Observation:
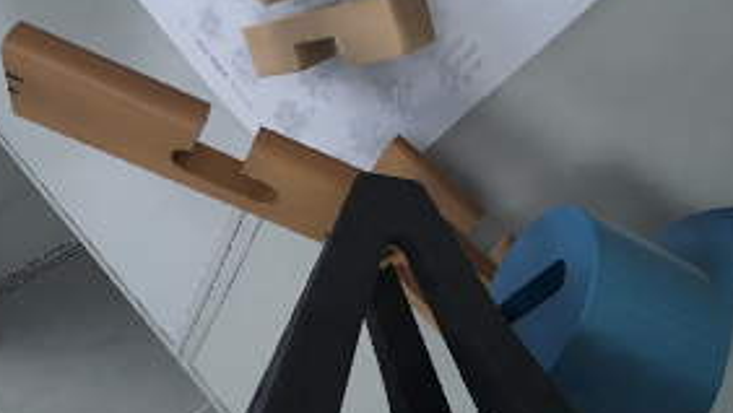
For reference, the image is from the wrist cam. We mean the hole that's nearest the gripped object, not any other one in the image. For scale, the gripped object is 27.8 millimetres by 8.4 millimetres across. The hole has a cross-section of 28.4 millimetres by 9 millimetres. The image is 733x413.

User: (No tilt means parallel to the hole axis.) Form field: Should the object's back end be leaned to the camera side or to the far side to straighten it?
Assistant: The back end should be leaned 4° to the far side.
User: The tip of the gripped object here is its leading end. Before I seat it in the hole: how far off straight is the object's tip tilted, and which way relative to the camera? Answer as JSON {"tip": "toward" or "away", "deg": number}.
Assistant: {"tip": "away", "deg": 4}
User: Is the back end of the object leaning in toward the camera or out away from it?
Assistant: toward
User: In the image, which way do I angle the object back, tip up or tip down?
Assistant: Tip down
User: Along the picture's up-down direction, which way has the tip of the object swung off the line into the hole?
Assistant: Upward
